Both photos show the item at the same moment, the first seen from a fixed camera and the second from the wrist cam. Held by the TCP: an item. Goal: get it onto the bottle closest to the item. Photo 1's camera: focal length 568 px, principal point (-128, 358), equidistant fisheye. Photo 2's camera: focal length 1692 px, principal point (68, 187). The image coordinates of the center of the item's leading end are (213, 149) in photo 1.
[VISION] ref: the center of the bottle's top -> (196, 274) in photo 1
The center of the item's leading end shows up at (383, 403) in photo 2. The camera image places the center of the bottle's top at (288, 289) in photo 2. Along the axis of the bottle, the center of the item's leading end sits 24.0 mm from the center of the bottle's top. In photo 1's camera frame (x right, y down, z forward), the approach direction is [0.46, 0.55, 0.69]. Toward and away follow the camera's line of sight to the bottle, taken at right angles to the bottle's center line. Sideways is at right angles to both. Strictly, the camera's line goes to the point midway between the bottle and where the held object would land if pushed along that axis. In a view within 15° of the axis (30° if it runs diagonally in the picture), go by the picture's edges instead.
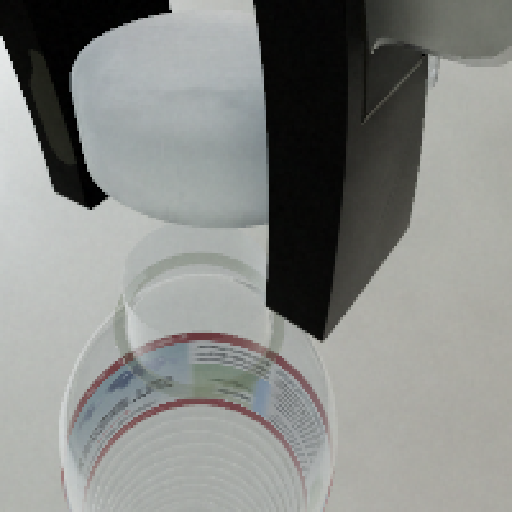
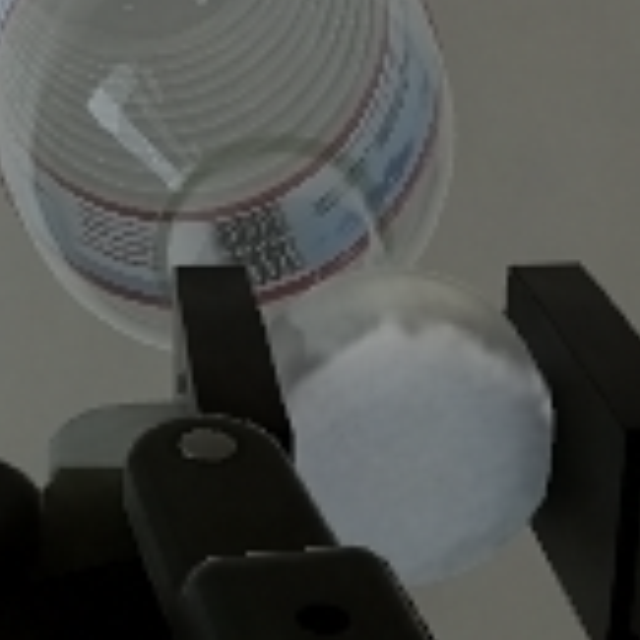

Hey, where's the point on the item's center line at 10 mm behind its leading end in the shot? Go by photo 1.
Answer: (203, 62)
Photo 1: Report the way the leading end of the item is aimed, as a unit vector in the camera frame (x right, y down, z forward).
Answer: [0.40, 0.63, 0.66]
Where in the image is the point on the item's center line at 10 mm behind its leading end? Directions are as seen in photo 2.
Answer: (404, 450)
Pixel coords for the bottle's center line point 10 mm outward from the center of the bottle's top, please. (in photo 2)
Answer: (305, 332)
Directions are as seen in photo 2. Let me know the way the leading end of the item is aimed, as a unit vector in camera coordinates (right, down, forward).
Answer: [-0.01, -0.30, 0.95]
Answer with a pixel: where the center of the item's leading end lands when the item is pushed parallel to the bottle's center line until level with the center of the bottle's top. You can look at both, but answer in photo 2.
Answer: (333, 291)
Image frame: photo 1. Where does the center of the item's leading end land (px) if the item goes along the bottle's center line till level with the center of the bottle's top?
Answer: (221, 293)
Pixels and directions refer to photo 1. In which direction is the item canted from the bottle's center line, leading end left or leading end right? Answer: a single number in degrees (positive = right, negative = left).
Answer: -1.8
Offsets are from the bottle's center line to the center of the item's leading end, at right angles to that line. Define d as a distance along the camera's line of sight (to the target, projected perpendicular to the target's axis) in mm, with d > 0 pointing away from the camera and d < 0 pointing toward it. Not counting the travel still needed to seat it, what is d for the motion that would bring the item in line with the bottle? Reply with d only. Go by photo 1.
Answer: 3.5
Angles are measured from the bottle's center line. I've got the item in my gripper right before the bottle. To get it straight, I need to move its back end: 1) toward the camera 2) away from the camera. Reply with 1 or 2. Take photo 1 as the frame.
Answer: 1
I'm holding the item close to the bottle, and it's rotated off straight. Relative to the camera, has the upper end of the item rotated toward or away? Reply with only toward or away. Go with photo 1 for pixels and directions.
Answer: away
